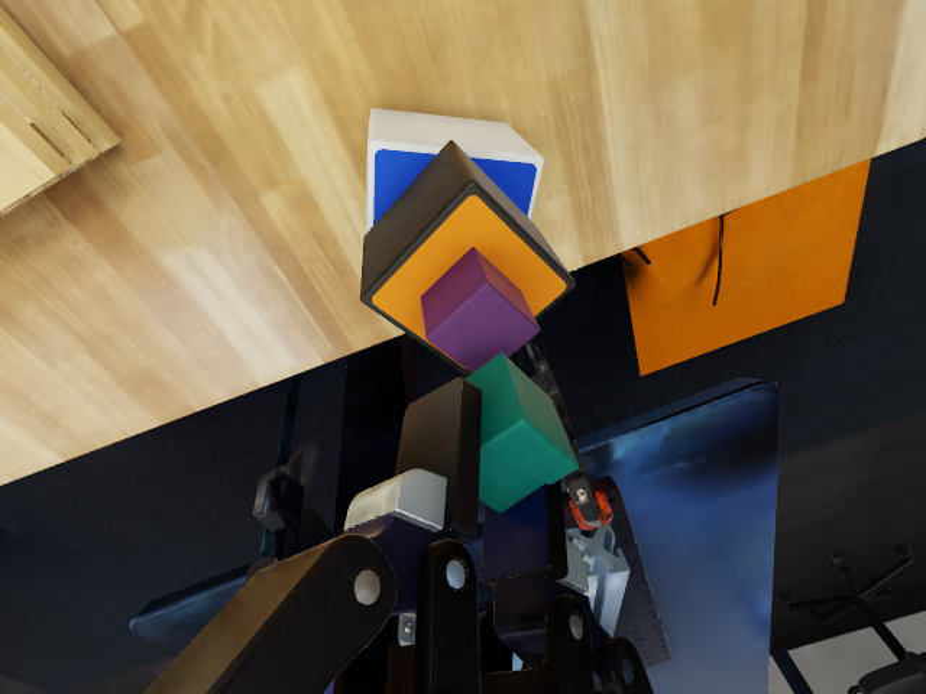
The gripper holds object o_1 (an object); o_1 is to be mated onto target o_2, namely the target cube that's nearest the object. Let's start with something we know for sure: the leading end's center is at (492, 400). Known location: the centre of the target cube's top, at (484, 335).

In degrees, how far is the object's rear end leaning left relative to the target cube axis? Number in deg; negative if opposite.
1
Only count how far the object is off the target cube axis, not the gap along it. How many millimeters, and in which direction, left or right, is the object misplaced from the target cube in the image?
3.2 mm, left
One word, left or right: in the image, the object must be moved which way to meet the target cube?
right
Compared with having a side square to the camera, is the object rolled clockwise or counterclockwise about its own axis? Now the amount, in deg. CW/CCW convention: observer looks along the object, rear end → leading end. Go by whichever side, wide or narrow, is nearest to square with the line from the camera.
27 degrees counterclockwise
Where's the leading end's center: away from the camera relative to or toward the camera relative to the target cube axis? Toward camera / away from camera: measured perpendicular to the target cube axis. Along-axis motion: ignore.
Away
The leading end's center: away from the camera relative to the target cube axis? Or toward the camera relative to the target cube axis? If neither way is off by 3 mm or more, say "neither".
Away
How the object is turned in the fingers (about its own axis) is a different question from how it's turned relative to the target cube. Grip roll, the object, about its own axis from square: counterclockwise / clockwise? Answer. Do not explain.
Clockwise
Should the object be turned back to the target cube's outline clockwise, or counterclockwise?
counterclockwise
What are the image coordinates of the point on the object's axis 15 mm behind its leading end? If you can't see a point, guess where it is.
(503, 440)
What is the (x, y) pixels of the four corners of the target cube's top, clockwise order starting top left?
(424, 339), (487, 281), (542, 331), (481, 381)
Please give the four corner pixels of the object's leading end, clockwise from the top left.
(429, 401), (501, 350), (552, 399), (484, 443)
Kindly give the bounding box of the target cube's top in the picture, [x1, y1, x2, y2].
[424, 281, 542, 381]
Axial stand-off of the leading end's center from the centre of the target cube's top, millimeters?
16.3 mm
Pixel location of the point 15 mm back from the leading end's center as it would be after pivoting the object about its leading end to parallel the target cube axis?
(503, 439)
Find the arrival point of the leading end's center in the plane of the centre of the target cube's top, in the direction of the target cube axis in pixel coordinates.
(482, 365)
